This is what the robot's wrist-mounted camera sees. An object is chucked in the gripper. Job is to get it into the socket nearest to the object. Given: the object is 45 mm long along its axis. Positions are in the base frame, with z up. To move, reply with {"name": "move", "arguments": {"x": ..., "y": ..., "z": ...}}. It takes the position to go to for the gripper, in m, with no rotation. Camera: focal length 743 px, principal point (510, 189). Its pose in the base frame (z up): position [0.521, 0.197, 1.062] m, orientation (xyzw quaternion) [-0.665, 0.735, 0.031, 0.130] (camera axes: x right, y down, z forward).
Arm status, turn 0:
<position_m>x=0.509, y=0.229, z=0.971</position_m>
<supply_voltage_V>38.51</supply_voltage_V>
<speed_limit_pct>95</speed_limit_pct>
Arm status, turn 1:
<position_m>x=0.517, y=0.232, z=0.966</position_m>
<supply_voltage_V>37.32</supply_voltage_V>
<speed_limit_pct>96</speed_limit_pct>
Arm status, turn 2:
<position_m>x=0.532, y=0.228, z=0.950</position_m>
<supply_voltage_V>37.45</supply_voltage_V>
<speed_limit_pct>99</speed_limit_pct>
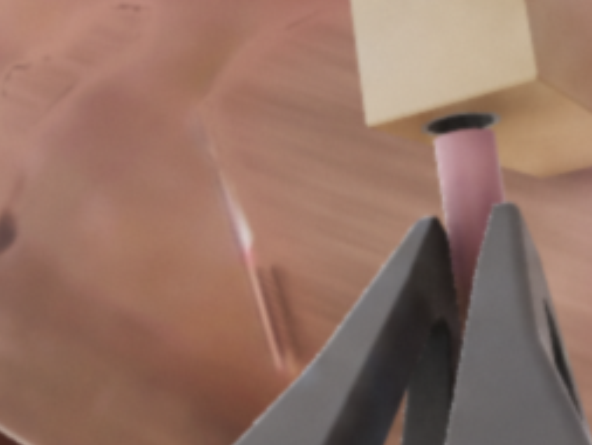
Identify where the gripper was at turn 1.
x=0.517, y=0.232, z=0.966
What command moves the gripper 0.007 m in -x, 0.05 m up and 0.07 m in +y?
{"name": "move", "arguments": {"x": 0.525, "y": 0.298, "z": 1.000}}
